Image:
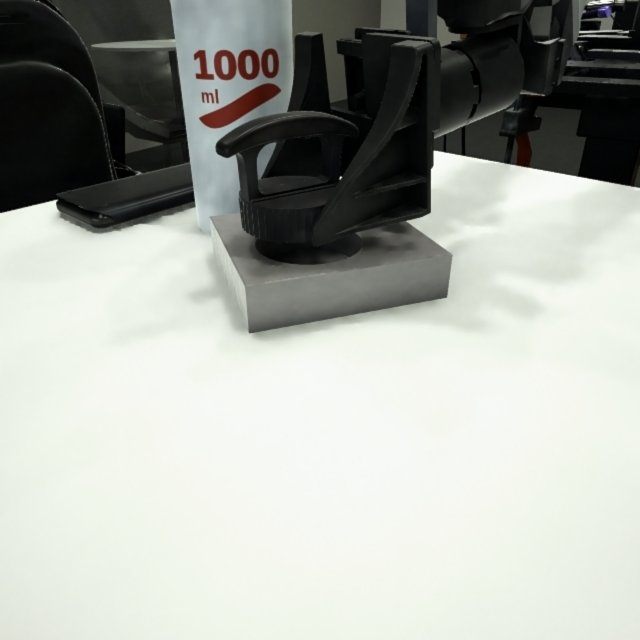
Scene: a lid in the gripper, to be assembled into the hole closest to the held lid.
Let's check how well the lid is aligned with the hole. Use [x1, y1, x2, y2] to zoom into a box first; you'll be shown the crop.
[150, 50, 430, 330]
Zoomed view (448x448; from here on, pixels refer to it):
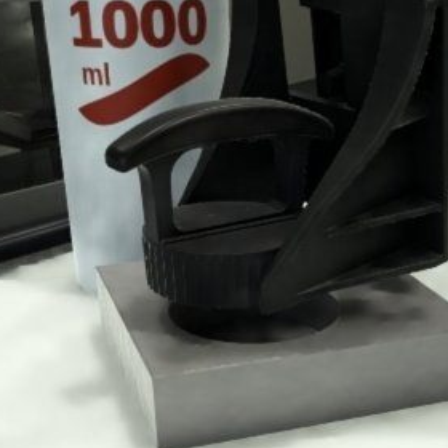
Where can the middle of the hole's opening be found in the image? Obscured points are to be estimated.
(254, 307)
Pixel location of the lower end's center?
(228, 277)
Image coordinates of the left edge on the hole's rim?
(168, 309)
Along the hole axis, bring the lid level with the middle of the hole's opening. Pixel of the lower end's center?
(229, 310)
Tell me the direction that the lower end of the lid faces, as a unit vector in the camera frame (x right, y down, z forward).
[0.00, 0.86, 0.52]
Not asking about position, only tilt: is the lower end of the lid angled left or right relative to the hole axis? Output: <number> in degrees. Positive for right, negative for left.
0
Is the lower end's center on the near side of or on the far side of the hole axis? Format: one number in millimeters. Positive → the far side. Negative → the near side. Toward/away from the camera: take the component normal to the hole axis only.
-2.2
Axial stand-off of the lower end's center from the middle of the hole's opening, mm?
14.8 mm
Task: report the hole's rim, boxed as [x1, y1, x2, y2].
[168, 277, 340, 343]
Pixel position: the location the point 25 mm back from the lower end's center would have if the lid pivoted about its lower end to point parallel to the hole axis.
(226, 217)
